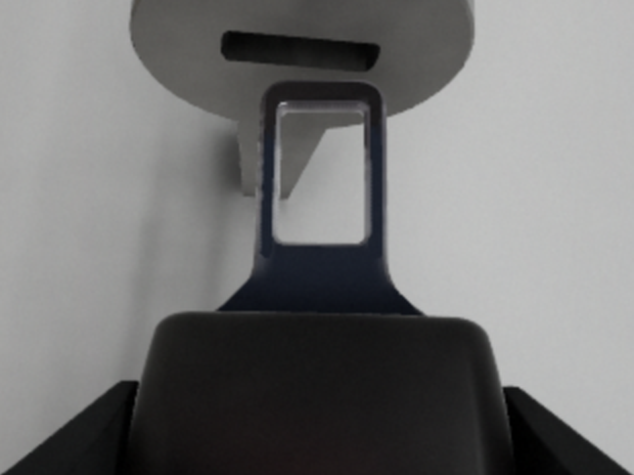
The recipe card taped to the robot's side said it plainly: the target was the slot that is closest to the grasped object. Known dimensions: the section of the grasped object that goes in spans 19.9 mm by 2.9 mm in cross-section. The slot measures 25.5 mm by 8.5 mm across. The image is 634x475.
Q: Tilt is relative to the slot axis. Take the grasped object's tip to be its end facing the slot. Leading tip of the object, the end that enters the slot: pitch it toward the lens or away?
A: Toward the lens
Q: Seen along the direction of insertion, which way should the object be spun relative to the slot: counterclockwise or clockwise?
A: It should be spun clockwise.
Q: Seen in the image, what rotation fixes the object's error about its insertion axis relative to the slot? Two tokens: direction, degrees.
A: clockwise 8
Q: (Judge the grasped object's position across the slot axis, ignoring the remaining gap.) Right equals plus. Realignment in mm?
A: -4.0 mm
